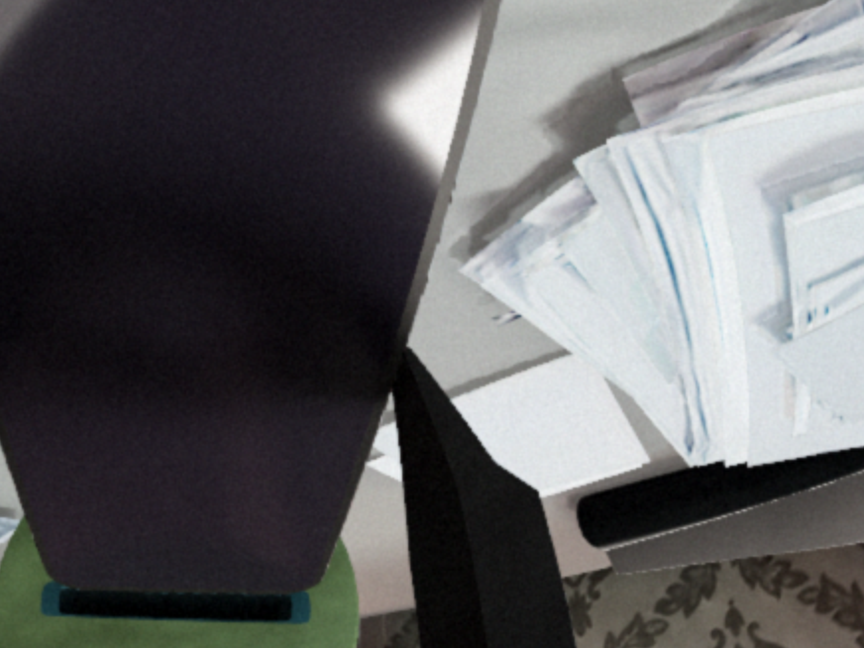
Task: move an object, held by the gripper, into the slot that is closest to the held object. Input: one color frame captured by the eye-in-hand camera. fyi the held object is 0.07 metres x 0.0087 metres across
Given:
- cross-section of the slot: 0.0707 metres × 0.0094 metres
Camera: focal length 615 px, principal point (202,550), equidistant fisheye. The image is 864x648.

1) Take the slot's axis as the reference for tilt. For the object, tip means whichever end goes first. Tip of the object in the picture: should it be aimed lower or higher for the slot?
higher
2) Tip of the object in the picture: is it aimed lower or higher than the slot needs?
lower
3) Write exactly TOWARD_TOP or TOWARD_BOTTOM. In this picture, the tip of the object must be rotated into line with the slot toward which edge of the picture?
TOWARD_TOP
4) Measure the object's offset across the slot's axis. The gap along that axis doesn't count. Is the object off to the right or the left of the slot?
It's off to the right.
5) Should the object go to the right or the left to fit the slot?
It should go to the left.
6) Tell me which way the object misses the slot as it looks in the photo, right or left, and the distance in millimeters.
Right, 2.9 millimeters
